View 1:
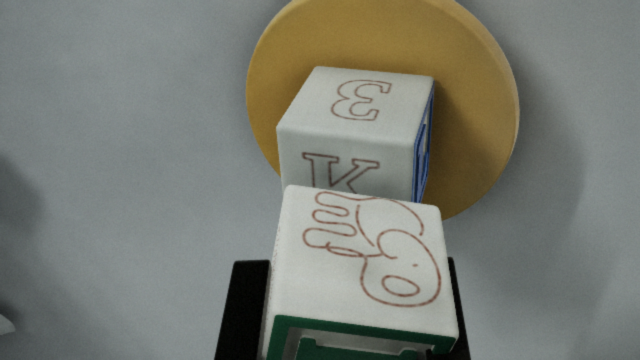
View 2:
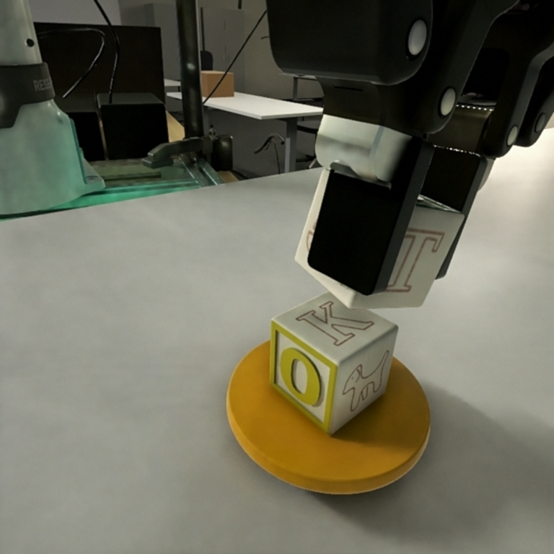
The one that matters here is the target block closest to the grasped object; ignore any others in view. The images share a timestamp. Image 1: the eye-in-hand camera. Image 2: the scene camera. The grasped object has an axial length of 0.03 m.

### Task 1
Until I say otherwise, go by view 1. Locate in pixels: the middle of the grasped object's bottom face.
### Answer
(348, 244)
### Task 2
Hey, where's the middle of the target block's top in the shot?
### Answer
(343, 191)
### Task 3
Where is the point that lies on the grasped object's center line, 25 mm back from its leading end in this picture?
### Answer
(348, 349)
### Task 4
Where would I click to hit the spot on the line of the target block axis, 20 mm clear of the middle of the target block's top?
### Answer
(318, 251)
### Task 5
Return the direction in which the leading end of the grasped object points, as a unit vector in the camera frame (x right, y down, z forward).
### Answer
[0.03, -0.66, 0.75]
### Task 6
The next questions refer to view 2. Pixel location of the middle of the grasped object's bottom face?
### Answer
(355, 284)
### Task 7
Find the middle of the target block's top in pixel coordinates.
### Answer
(334, 321)
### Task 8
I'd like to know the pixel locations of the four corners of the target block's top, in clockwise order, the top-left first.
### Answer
(269, 317), (331, 287), (401, 325), (339, 365)
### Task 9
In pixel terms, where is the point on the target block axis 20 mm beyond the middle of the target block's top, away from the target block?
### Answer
(341, 267)
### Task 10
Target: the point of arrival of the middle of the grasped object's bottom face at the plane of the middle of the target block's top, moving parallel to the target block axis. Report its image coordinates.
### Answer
(350, 320)
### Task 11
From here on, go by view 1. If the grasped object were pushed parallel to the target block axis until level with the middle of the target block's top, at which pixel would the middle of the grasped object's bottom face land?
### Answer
(363, 204)
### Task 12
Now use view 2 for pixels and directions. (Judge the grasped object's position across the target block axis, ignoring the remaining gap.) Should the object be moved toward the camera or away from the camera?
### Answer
toward the camera
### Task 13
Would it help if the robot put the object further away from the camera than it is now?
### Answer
No
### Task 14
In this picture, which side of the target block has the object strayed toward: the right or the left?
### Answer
It has strayed toward the right.
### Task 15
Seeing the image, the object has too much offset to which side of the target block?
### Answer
The right
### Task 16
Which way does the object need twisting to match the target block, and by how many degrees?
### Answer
Counterclockwise, 13.0°
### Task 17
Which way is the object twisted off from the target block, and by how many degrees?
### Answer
Clockwise, 13.0°
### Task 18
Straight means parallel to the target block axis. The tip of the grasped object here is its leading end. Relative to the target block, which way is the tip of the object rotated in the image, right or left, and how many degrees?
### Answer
Left, 12.6 degrees
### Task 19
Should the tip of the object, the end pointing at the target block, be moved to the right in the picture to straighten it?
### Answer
Yes
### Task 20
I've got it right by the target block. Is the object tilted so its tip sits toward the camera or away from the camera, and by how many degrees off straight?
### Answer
Tip toward the camera, 8.5°
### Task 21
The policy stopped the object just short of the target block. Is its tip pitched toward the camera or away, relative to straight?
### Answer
Its tip is pitched toward the camera.
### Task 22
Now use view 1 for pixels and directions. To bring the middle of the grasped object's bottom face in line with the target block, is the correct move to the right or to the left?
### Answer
left
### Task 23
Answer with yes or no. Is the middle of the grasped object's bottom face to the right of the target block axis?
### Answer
yes
